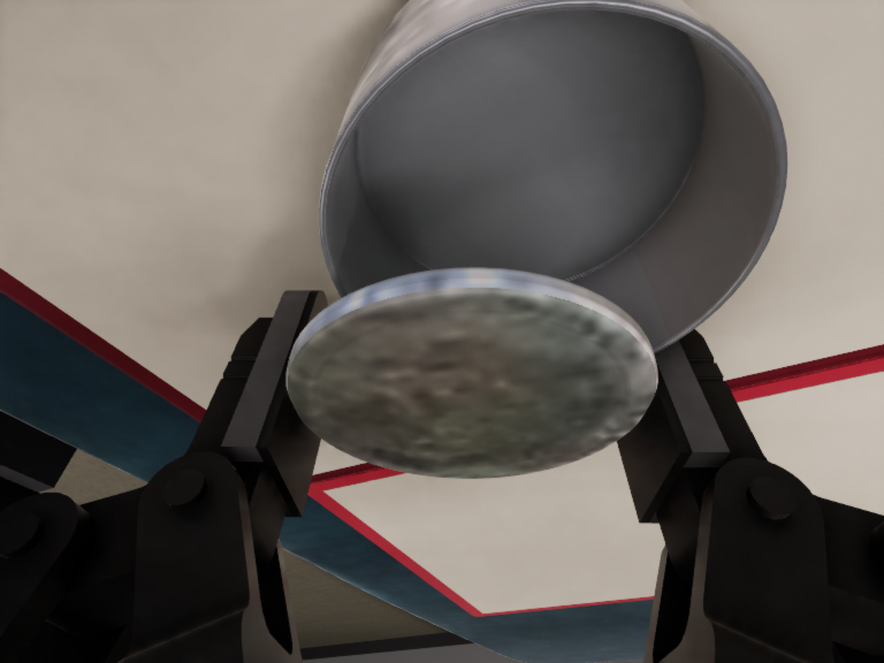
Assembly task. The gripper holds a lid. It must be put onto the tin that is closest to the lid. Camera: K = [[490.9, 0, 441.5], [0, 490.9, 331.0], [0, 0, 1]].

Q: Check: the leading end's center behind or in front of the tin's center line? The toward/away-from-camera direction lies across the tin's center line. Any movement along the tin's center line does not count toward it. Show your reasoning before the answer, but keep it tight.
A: Leading end at [468, 393], tin at [540, 255]
Gap along the axis ≈ 2.7 mm
Pushed straight on, it lands at [468, 380]
Its miss has a component of 117.0 px away from the viewer
Scale that way ≈ 4.59 px/mm
Offset = 117.0 / 4.59 = 25.5 mm
So: Behind

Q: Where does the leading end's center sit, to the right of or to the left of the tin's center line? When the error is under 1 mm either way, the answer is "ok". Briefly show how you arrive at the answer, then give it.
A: Leading end at [468, 393], tin at [540, 255]
Gap along the axis ≈ 2.7 mm
Pushed straight on, it lands at [468, 380]
Its miss has a component of 80.0 px to the left
Scale that way ≈ 6.71 px/mm
Offset = 80.0 / 6.71 = 11.9 mm
So: Left

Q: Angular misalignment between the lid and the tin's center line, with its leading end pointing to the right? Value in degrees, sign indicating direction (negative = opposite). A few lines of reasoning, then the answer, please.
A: Leading end at [468, 393]
10 mm back along its center line: [469, 449]
If it were straight, that would be at [469, 446]
The difference has a component of 0.6 px to the left
At about 6.51 px/mm, that's 0.6 / 6.51 = 0.1 mm
Its rear end leans asin(0.1 / 10) = 1° that way, so its leading end points to the right
So: 1

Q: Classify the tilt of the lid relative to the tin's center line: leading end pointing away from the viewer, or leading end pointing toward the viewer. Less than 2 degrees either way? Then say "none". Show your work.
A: Leading end at [468, 393]
10 mm back along its center line: [469, 449]
If it were straight, that would be at [469, 446]
The difference has a component of 2.8 px away from the viewer
At about 3.38 px/mm, that's 2.8 / 3.38 = 0.8 mm
Its rear end leans asin(0.8 / 10) = 5° that way, so its leading end points toward the viewer
So: Toward
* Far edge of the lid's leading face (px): [482, 464]
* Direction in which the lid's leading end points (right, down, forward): [0.02, -0.78, 0.62]
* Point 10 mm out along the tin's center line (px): [549, 308]
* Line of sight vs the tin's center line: 39 degrees
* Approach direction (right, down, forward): [0.02, -0.73, 0.68]
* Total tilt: 5 degrees
